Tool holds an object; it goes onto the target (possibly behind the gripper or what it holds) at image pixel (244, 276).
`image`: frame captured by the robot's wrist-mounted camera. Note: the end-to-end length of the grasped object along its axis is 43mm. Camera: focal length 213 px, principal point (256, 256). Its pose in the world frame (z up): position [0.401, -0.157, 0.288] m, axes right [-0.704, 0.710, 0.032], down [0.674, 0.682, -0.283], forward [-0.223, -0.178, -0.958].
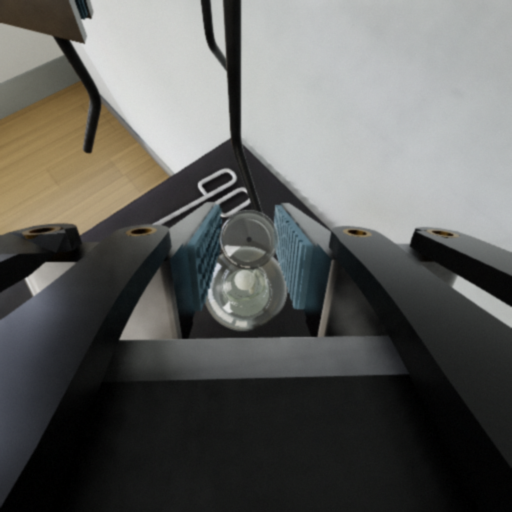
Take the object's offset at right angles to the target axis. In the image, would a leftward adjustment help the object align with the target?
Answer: Yes
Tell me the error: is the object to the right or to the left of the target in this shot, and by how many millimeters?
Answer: To the right, 3.3 millimeters
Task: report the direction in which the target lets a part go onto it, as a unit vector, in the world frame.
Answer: [0.00, 0.00, -1.00]
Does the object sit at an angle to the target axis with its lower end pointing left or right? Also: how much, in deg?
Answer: Left, 1°
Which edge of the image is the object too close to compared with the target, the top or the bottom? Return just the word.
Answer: top
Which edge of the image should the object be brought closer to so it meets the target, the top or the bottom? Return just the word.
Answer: bottom
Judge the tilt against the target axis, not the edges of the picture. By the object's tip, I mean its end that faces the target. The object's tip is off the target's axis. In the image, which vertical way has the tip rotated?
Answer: Up
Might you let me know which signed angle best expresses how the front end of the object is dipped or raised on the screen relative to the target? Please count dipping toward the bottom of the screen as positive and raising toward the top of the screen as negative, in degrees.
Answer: -19°
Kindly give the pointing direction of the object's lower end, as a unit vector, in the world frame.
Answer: [-0.22, -0.24, -0.94]
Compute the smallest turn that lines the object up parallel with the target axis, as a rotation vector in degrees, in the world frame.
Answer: [14, -13, 0]
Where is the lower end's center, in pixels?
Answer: (248, 241)
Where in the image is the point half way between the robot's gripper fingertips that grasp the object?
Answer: (248, 225)
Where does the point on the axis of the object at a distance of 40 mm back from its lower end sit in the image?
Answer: (249, 239)
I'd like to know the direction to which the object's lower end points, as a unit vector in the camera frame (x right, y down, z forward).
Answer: [-0.05, -0.05, 1.00]
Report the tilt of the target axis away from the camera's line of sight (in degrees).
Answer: 11°
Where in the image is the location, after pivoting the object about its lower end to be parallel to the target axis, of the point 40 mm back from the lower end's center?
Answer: (247, 207)
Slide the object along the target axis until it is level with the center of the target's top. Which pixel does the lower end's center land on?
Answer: (248, 264)
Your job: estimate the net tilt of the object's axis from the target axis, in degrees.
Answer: 19°
